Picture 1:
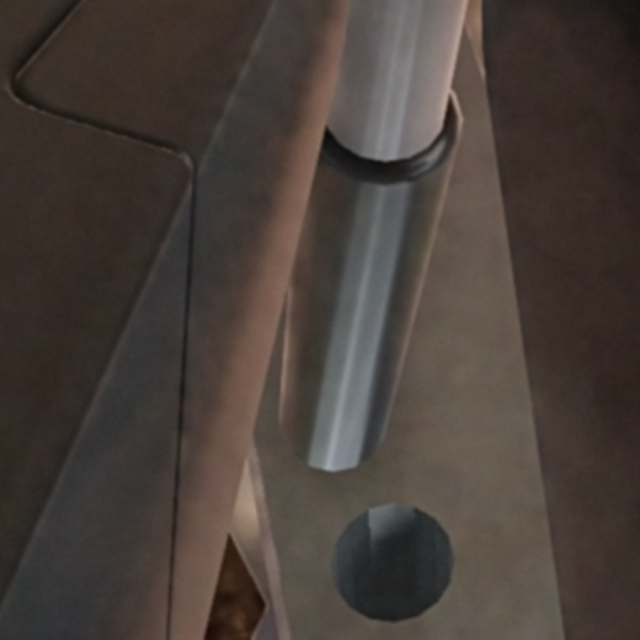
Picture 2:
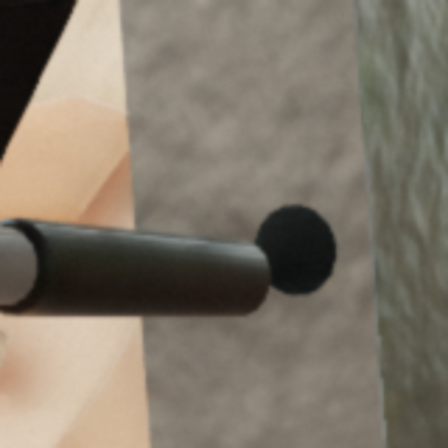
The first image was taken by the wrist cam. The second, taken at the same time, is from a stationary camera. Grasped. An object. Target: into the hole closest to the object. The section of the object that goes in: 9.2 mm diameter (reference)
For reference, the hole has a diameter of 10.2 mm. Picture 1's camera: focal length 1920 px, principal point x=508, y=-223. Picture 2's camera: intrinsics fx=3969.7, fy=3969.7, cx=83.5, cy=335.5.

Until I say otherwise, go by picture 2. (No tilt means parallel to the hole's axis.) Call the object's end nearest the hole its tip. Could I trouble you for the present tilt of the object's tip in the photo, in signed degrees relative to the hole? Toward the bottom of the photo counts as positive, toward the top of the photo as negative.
+7°

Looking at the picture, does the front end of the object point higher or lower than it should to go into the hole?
lower

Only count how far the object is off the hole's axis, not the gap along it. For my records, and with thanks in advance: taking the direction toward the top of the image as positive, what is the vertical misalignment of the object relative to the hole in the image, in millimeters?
-2.2 mm

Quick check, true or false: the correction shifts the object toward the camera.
False

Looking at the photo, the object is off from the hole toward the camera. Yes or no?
Yes

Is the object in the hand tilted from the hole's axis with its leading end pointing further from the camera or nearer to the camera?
Nearer

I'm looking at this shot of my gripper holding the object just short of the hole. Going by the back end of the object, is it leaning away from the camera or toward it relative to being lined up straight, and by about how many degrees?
Away from the camera, 5°
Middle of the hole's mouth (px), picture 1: x=392, y=561
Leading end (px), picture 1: x=332, y=427
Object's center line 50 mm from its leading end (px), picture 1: x=394, y=46
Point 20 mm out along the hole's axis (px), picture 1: x=387, y=435
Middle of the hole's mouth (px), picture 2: x=295, y=250
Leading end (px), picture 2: x=246, y=278
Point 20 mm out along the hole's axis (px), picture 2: x=212, y=264
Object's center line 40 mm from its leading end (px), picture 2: x=27, y=267
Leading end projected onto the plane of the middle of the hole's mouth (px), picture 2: x=328, y=263
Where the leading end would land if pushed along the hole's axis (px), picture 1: x=342, y=554

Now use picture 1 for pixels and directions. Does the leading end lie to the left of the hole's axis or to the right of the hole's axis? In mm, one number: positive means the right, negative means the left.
-4.2

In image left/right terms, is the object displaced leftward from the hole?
Yes
